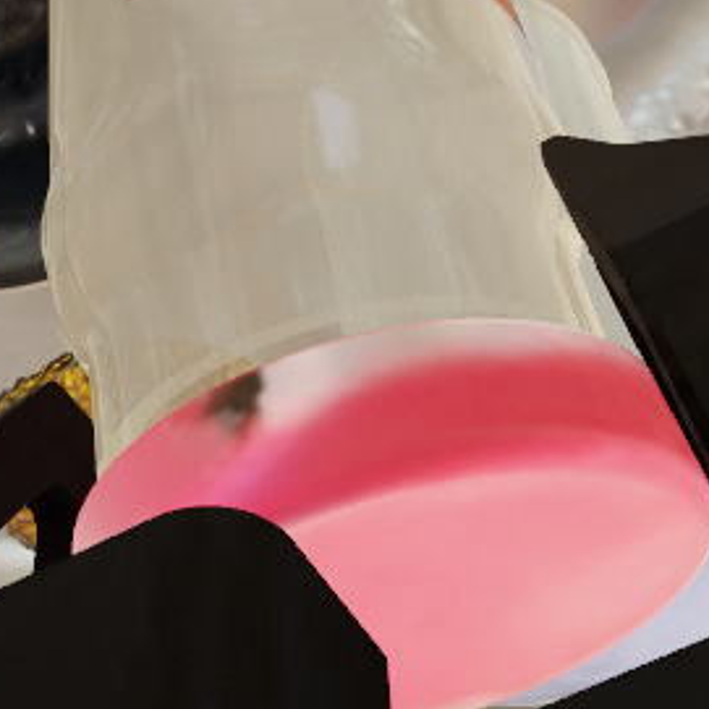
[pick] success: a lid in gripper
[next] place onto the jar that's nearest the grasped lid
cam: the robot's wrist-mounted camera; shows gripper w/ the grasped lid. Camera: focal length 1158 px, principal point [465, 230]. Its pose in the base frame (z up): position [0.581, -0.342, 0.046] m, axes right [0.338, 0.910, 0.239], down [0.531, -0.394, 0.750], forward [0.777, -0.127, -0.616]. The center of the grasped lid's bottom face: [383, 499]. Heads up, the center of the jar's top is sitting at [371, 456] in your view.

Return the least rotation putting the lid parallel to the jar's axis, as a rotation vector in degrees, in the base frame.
[2, 2, 0]

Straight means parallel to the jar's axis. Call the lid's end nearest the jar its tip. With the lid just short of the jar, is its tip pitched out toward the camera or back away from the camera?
Back away from the camera

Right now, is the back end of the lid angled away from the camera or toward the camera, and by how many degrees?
Toward the camera, 3 degrees

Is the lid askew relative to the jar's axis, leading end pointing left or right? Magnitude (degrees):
left, 1°

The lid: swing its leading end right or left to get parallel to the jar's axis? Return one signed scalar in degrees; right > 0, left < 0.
1
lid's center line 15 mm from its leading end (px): [411, 616]
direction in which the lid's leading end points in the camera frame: [-0.25, -0.71, 0.65]
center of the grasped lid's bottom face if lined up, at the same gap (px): [380, 500]
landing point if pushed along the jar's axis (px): [373, 455]
